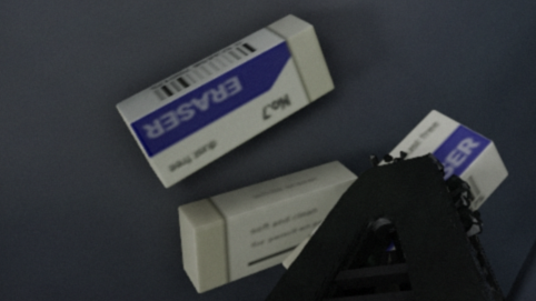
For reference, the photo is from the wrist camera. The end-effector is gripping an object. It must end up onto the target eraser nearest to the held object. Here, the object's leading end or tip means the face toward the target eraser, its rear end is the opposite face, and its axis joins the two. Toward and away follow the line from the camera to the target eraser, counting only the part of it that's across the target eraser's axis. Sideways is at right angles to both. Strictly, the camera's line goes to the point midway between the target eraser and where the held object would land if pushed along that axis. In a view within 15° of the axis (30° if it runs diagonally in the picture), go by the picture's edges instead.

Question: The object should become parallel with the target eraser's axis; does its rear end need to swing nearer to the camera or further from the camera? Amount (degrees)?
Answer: nearer, 1 degree

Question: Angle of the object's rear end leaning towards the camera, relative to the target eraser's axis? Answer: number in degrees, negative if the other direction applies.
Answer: -1

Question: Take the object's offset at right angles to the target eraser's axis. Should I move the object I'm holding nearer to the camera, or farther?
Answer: I should move it nearer.

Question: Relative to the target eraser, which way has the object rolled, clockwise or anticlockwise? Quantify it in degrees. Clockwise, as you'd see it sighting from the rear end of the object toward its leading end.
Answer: anticlockwise, 13 degrees

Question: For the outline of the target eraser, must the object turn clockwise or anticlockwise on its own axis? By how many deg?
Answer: clockwise, 13 degrees

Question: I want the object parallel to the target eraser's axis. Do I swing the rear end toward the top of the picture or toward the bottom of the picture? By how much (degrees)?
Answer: down, 1 degree

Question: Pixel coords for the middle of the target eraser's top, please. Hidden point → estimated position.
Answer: (242, 104)

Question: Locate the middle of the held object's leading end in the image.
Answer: (372, 196)

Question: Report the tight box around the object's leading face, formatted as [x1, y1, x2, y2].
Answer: [280, 107, 450, 289]

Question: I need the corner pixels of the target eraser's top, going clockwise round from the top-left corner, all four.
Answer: (126, 123), (314, 23), (337, 89), (166, 191)

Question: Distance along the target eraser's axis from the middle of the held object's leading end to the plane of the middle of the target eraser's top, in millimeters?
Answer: 25.5 mm

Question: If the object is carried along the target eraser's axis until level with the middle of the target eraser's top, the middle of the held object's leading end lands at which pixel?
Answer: (310, 145)
